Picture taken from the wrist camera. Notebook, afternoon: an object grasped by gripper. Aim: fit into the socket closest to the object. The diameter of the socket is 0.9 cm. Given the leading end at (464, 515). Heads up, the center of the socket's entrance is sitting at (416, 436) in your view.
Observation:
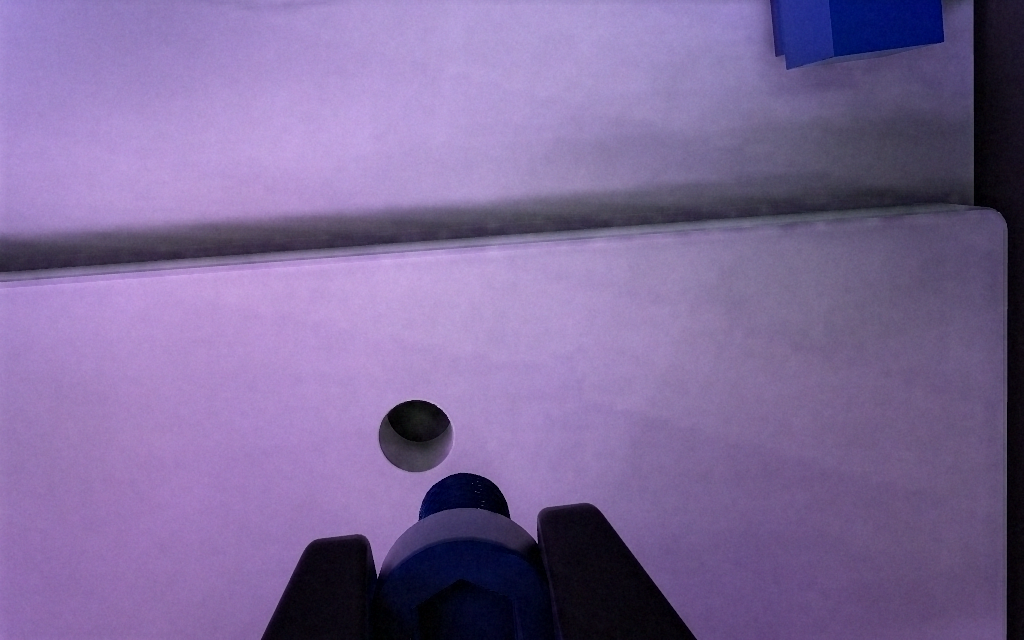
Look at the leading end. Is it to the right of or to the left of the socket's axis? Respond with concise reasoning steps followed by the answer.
Leading end at (464, 515), socket at (416, 436)
Gap along the axis ≈ 33.9 mm
Pushed straight in, it lands at (461, 423)
Its miss has a component of 44.9 px to the right
Scale that way ≈ 8.14 px/mm
Offset = 44.9 / 8.14 = 5.5 mm
Answer: right

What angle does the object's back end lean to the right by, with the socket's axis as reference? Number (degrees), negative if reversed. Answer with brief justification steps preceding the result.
Leading end at (464, 515)
20 mm back along its center line: (462, 587)
If it were straight, that would be at (467, 606)
The difference has a component of 5.0 px to the left
At about 13.8 px/mm, that's 5.0 / 13.8 = 0.4 mm
Its back end leans asin(0.4 / 20) = 1° that way, so its leading end points to the right
Answer: -1

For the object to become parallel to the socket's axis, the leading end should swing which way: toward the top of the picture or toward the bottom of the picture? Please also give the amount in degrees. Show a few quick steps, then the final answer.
Leading end at (464, 515)
20 mm back along its center line: (462, 587)
If it were straight, that would be at (467, 606)
The difference has a component of 19.0 px toward the top of the picture
At about 13.09 px/mm, that's 19.0 / 13.09 = 1.5 mm
Its back end leans asin(1.5 / 20) = 4° that way, so its leading end points toward the bottom of the picture
Answer: up, 4 deg

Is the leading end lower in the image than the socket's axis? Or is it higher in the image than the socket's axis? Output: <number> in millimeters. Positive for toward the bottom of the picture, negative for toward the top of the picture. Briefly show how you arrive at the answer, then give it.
Leading end at (464, 515), socket at (416, 436)
Gap along the axis ≈ 33.9 mm
Pushed straight in, it lands at (461, 423)
Its miss has a component of 11.8 px toward the top of the picture
Scale that way ≈ 7.91 px/mm
Offset = 11.8 / 7.91 = 1.5 mm
Answer: -1.5
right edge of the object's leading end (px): (509, 514)
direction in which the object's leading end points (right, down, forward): [-0.04, -0.08, 1.00]
